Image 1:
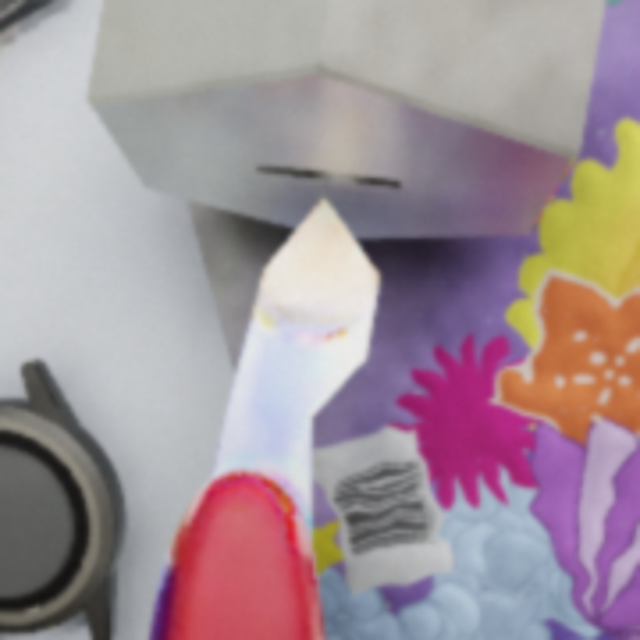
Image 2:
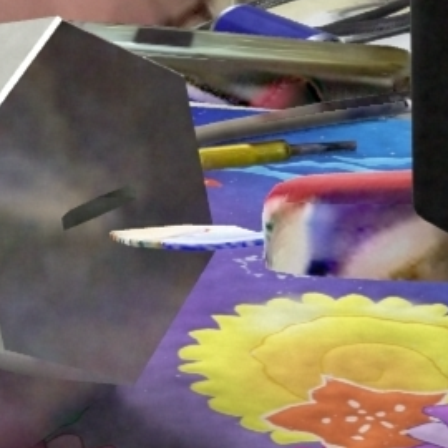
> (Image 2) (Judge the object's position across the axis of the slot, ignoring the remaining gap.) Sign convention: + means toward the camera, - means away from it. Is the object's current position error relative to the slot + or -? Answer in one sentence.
The error is -.
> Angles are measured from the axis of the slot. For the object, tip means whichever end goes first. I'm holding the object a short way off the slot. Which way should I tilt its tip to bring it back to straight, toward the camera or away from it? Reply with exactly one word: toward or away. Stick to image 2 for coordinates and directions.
away
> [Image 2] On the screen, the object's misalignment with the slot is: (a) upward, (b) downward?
(b) downward
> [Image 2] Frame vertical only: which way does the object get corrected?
Toward the top
